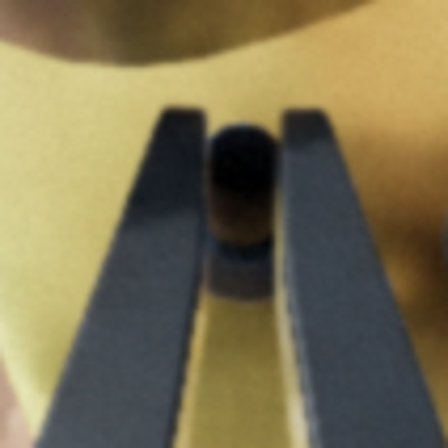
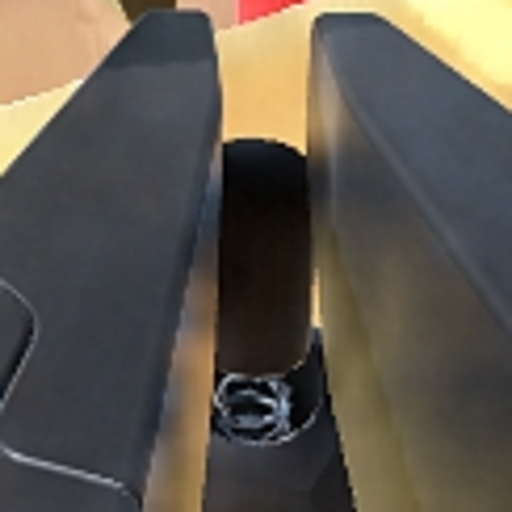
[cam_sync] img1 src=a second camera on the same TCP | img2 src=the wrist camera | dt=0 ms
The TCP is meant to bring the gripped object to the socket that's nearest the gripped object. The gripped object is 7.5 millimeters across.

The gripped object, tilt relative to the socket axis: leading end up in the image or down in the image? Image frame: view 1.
Down
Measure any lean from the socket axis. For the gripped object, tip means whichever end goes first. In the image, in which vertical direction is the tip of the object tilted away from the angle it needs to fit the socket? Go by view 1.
Down
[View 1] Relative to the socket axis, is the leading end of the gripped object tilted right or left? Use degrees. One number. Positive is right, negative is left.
-4
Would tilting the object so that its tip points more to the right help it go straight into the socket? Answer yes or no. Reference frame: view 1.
yes
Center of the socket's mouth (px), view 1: (243, 215)
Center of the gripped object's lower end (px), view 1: (241, 211)
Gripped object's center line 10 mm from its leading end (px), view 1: (242, 169)
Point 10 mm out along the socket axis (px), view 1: (236, 210)
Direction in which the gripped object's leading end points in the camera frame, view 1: [0.00, 0.44, 0.90]
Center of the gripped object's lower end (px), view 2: (250, 346)
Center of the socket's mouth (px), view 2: (252, 378)
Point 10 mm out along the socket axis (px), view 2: (248, 275)
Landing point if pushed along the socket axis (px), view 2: (251, 375)
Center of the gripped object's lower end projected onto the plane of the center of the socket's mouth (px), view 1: (243, 213)
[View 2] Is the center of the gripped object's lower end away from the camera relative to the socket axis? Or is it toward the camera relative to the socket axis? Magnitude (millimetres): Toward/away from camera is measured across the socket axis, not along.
Away, 0.2 mm
